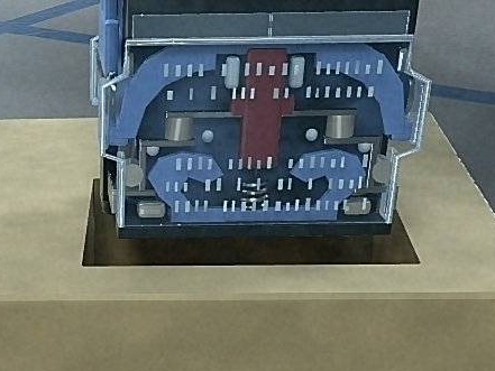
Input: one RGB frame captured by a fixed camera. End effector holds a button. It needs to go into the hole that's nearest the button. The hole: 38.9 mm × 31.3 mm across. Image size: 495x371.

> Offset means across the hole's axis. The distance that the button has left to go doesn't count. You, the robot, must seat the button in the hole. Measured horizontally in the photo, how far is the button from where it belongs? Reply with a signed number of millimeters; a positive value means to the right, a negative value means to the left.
-1 mm
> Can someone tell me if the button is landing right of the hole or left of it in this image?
It's landing left of it.
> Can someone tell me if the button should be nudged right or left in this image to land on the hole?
It should be nudged right.
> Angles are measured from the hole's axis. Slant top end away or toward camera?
toward
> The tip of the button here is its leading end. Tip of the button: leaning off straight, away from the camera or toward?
Toward
